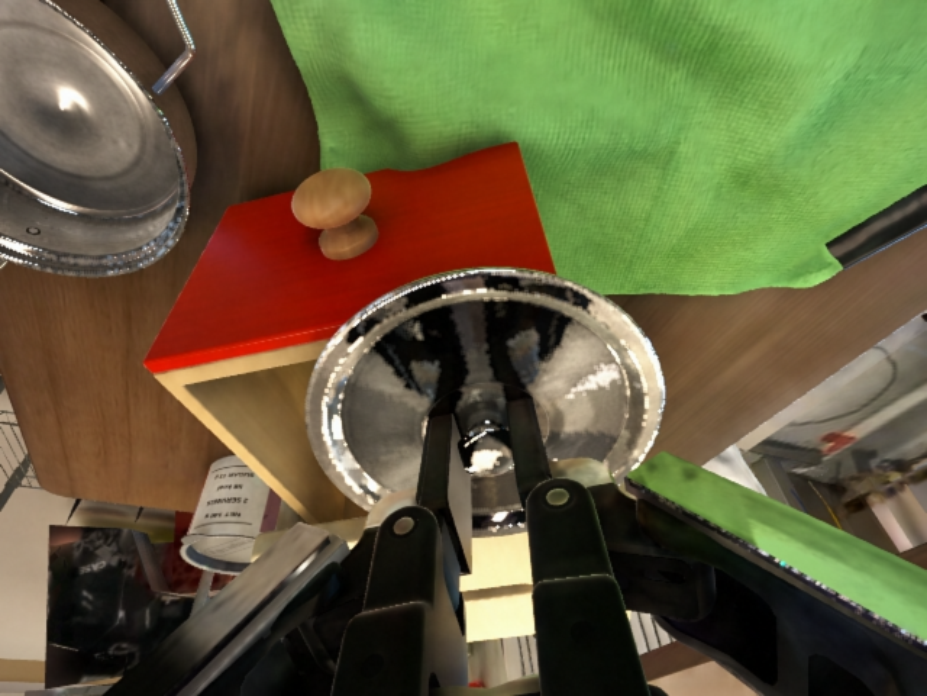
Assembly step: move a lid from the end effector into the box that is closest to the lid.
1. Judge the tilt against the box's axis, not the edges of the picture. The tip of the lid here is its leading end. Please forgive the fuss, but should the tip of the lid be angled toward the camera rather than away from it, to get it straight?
Yes
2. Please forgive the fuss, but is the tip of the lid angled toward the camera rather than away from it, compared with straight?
No
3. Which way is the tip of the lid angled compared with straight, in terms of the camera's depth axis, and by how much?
Away from the camera, 12°
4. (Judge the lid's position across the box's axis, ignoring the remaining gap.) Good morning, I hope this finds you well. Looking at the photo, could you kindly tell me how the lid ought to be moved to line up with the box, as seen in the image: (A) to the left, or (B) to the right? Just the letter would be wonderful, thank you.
A
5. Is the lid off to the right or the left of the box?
It's off to the right.
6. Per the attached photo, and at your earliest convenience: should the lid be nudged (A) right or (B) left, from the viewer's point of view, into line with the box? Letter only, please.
B
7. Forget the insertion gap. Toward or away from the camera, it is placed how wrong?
Too much toward the camera
